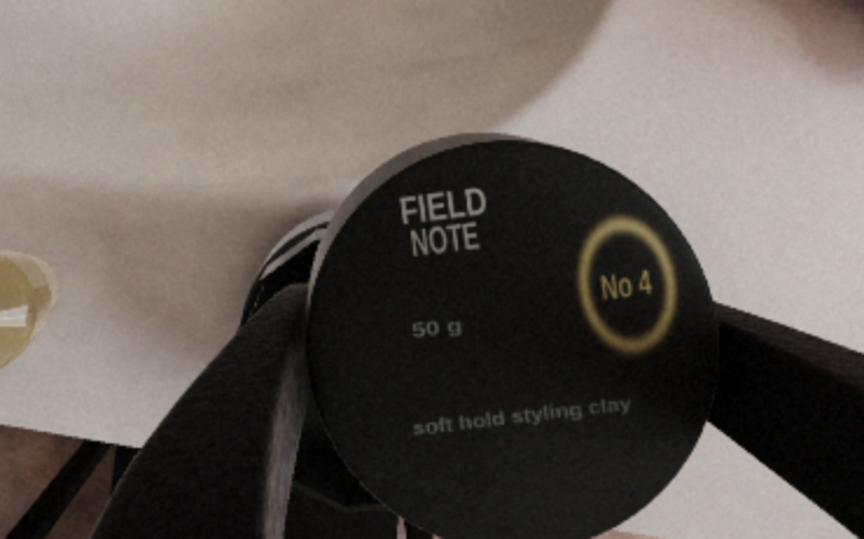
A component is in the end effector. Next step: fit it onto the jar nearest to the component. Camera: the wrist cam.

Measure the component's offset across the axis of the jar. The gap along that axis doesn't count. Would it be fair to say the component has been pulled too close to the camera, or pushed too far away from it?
pulled
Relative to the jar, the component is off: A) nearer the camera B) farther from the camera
A
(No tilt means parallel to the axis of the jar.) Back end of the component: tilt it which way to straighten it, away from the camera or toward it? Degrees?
Toward the camera, 4°
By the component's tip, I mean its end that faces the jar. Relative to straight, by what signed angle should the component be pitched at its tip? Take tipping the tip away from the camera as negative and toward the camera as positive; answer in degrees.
-4°
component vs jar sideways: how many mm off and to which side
30.0 mm, right
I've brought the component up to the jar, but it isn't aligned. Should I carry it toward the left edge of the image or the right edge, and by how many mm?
The left edge, 30.0 mm
